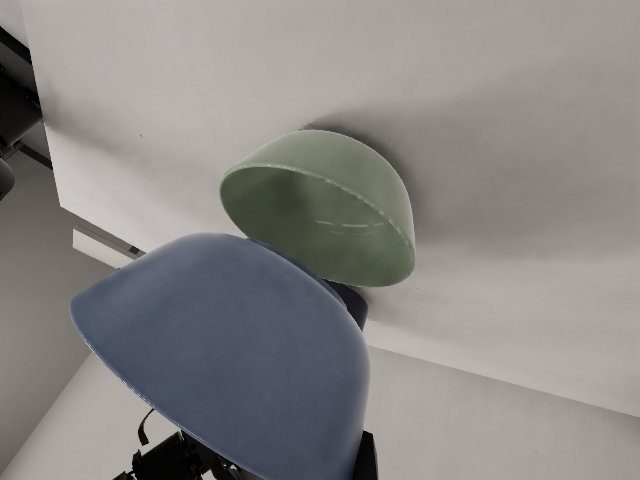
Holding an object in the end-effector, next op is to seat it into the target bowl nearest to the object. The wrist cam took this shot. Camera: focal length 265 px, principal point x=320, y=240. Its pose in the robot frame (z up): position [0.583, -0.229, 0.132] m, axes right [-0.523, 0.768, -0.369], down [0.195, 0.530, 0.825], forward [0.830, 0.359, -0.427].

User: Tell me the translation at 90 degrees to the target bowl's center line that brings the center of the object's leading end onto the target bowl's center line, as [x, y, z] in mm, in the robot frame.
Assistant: [19.1, 7.7, 0.0]
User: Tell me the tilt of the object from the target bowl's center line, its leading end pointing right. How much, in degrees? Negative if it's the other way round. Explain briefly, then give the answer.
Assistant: Leading end at x=293, y=278
50 mm back along its center line: x=232, y=365
If it were straight, that would be at x=248, y=375
The difference has a component of 18.6 px left
At about 2.17 px/mm, that's 18.6 / 2.17 = 8.6 mm
Its tail end leans asin(8.6 / 50) = 10° that way, so its leading end points right
Answer: 10
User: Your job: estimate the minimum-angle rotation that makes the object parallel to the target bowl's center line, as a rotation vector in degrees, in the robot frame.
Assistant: [-8, -6, 0]
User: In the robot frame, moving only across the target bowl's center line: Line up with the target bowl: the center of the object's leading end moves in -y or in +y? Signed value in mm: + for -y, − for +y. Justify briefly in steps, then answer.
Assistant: Move right ≈ 0.2 mm, along [-0.37, 0.93, 0.00]
Move away from the camera ≈ 20.5 mm, along [0.93, 0.37, 0.00]
y: 0.2 × 0.93 + 20.5 × 0.37 = 7.8 mm
Answer: -7.8
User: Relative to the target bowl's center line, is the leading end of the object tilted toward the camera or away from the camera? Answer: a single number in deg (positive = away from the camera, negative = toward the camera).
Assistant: -3
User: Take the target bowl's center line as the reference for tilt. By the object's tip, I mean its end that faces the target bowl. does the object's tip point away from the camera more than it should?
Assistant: no
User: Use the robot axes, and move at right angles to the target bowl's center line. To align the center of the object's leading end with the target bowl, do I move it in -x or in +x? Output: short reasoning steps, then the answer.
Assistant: Move right ≈ 0.2 mm, along [-0.37, 0.93, 0.00]
Move away from the camera ≈ 20.5 mm, along [0.93, 0.37, 0.00]
x: 0.2 × -0.37 + 20.5 × 0.93 = 19.0 mm
Answer: +x
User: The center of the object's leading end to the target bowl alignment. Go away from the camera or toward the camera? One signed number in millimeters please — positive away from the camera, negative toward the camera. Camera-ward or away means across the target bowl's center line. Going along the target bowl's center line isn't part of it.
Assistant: 20.5
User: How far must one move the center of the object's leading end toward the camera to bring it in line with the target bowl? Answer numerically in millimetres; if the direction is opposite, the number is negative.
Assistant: -20.5
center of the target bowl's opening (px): x=310, y=240
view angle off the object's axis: 77 deg
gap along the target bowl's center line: 33.8 mm
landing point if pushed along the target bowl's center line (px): x=316, y=227
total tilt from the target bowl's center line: 10 deg
